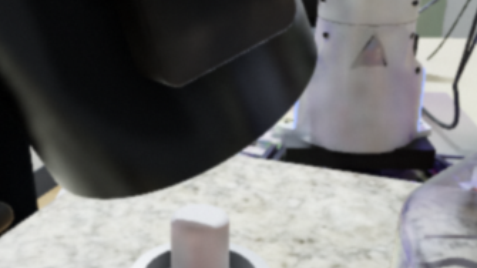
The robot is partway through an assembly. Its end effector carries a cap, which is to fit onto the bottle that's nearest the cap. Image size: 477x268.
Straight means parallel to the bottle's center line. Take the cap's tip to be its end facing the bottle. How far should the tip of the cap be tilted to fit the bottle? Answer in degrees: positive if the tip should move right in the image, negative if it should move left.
-23°
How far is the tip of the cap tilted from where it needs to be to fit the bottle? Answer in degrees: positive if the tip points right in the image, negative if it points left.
+23°
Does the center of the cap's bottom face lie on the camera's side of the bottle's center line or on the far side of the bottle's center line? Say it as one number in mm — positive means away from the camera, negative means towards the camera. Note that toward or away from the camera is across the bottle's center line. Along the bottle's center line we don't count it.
-3.4
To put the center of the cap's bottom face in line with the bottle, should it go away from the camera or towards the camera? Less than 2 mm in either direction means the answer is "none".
away
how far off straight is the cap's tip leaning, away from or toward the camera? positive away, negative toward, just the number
+12°
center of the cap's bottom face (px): (176, 100)
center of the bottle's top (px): (199, 214)
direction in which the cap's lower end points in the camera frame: [0.42, 0.71, 0.57]
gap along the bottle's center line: 24.9 mm
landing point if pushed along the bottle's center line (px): (178, 223)
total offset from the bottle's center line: 5.4 mm
